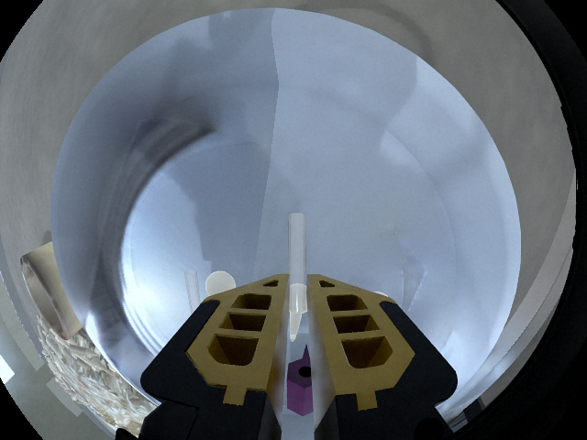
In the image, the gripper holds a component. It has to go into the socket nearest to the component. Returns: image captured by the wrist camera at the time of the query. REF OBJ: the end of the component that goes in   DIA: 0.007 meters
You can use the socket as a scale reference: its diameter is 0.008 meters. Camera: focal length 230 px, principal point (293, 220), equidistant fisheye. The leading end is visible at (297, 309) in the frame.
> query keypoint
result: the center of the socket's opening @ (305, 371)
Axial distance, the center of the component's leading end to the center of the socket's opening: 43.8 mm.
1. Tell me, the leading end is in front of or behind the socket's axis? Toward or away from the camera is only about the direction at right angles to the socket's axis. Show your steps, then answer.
Leading end at (297, 309), socket at (305, 371)
Gap along the axis ≈ 43.8 mm
Pushed straight in, it lands at (295, 369)
Its miss has a component of 2.1 px away from the viewer
Scale that way ≈ 1.4 px/mm
Offset = 2.1 / 1.4 = 1.5 mm
=> behind
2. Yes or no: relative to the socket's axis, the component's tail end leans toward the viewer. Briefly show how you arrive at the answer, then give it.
Leading end at (297, 309)
30 mm back along its center line: (297, 240)
If it were straight, that would be at (298, 245)
The difference has a component of 6.0 px away from the viewer
At about 0.98 px/mm, that's 6.0 / 0.98 = 6.1 mm
Its tail end leans asin(6.1 / 30) = 12° that way, so its leading end points toward the viewer
=> no
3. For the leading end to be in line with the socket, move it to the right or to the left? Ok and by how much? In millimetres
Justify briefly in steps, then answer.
Leading end at (297, 309), socket at (305, 371)
Gap along the axis ≈ 43.8 mm
Pushed straight in, it lands at (295, 369)
Its miss has a component of 10.3 px to the left
Scale that way ≈ 1.87 px/mm
Offset = 10.3 / 1.87 = 5.5 mm
=> 5.5 mm right
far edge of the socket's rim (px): (306, 366)
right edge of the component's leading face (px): (305, 309)
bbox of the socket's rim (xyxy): [298, 366, 313, 377]
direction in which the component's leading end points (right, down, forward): [0.00, 1.00, 0.08]
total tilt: 12 degrees
